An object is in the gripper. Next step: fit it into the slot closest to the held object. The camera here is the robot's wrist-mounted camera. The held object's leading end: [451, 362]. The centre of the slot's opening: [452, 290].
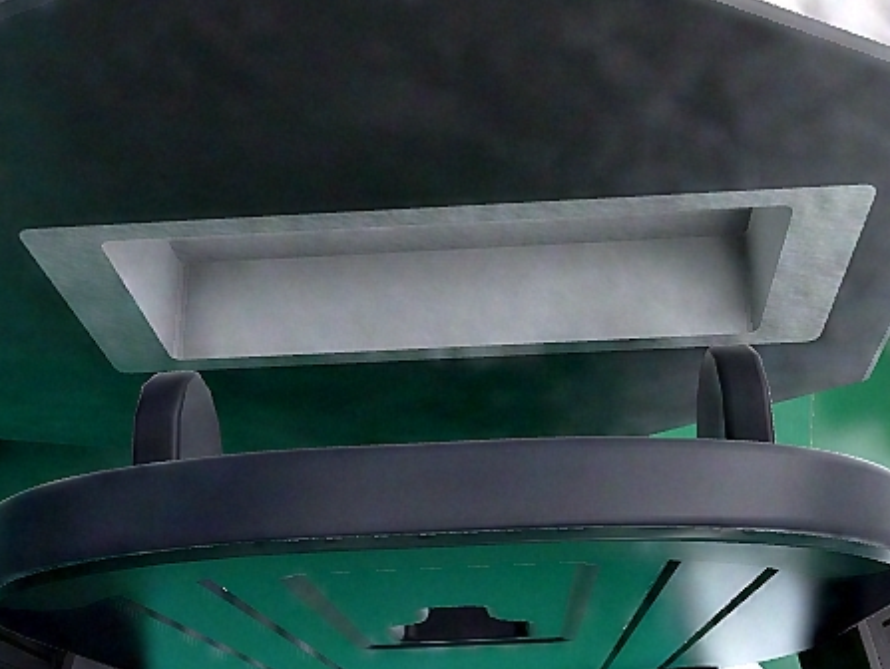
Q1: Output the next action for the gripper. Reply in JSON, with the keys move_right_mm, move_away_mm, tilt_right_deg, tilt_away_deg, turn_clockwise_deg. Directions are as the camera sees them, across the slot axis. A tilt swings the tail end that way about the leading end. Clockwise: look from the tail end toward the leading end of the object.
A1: {"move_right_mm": 0.1, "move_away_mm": -2.7, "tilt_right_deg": -1, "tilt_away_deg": -8, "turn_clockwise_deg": -1}

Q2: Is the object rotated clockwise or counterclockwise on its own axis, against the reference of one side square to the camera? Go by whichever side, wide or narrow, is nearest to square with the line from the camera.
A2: counterclockwise

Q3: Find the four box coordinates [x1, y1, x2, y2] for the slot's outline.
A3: [97, 204, 795, 360]

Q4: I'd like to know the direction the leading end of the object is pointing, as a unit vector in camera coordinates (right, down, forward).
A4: [-0.04, -0.96, 0.27]

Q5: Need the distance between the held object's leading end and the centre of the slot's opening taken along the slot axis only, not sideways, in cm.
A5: 0.73

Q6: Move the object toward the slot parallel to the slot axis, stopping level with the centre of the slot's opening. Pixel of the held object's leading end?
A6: [451, 302]
